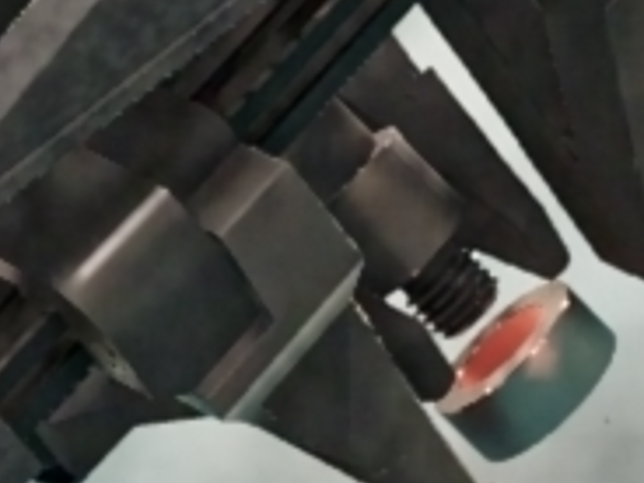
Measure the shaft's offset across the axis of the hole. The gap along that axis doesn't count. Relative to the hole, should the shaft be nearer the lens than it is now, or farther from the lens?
Nearer
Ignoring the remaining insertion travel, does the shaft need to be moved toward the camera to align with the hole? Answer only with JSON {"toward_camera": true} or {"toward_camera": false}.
{"toward_camera": true}
